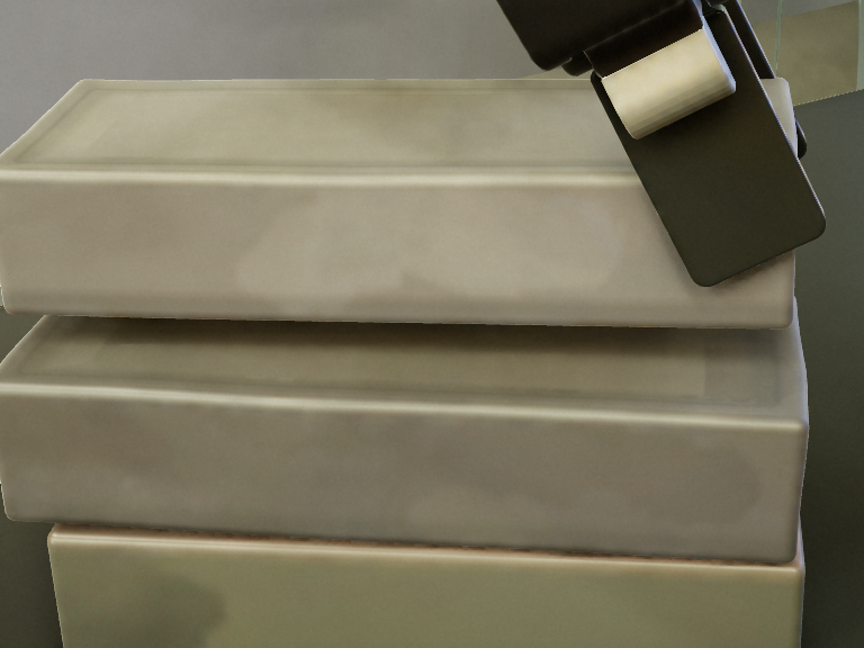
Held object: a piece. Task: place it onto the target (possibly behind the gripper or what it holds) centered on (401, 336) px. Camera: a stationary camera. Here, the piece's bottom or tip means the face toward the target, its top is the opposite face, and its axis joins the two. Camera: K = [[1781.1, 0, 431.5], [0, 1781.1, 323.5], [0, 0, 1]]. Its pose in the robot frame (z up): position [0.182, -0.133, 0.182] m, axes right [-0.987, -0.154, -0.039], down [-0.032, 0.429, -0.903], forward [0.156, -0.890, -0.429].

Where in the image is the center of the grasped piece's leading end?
(407, 264)
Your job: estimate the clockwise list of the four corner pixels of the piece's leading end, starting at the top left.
(92, 208), (782, 213), (793, 333), (3, 319)
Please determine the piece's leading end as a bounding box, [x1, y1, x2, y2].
[3, 208, 793, 333]
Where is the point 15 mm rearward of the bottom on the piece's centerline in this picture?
(402, 183)
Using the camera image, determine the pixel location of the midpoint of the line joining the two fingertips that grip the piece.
(762, 221)
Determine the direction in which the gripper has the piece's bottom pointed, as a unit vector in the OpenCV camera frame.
[0.05, 0.90, 0.44]
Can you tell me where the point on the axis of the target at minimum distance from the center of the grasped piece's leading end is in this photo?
(399, 296)
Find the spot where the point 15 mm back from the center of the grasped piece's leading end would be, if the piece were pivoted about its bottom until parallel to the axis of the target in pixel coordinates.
(403, 183)
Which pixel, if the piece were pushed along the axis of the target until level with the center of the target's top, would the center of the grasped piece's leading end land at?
(409, 304)
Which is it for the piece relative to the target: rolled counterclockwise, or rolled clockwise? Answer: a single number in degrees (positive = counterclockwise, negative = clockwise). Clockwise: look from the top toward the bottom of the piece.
1
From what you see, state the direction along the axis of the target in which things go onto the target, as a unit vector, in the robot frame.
[0.00, 0.00, -1.00]
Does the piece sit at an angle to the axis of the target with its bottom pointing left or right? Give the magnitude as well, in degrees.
1° right
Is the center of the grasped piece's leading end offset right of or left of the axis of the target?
Right
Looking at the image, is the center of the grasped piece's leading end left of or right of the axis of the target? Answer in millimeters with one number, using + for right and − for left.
1.7
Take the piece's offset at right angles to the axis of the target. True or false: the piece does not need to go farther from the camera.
True
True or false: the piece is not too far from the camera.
False
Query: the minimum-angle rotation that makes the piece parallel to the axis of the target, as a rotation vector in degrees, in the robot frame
[1, -1, 0]
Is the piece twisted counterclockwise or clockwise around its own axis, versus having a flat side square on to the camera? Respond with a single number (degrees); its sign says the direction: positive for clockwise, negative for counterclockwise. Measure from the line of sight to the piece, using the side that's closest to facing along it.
10
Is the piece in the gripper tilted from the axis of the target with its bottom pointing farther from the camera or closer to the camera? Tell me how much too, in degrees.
1° farther
